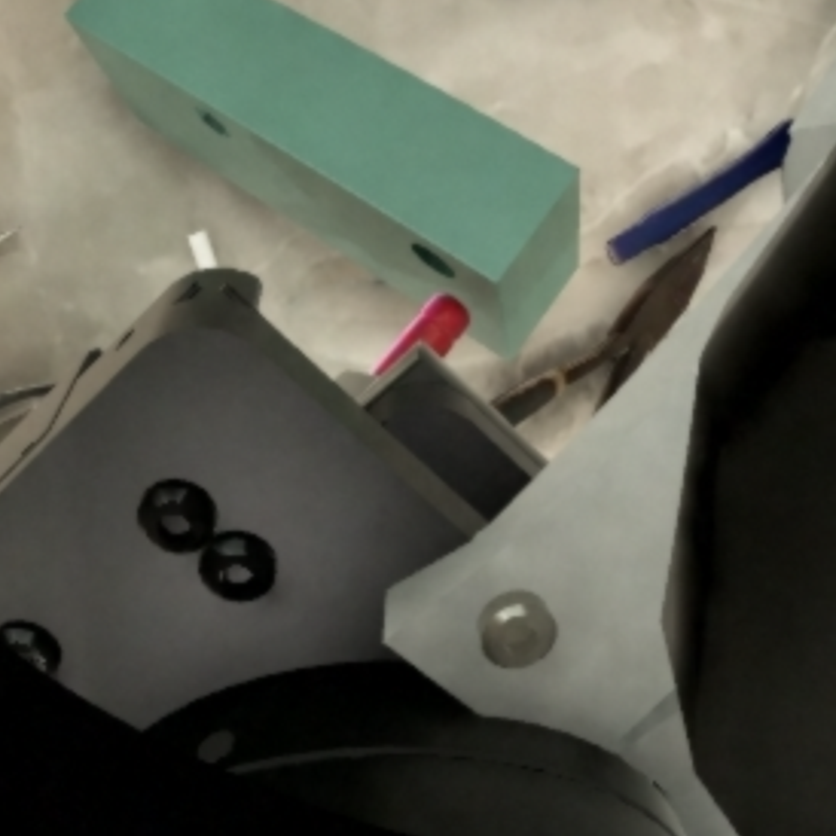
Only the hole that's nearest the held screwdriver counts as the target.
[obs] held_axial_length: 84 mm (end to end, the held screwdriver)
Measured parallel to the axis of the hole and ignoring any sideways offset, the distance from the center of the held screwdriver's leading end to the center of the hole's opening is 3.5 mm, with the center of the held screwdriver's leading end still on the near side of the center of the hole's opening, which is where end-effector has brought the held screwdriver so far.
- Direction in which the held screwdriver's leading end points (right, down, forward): [0.63, -0.76, 0.12]
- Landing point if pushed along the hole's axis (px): (470, 285)
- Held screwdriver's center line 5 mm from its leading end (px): (441, 323)
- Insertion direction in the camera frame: [0.60, -0.78, 0.19]
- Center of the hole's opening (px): (432, 260)
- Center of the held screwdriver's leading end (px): (459, 301)
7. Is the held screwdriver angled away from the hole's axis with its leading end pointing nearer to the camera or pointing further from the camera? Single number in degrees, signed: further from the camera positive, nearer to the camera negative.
-4.0
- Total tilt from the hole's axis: 4.6 degrees
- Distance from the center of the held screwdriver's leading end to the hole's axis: 8.3 mm
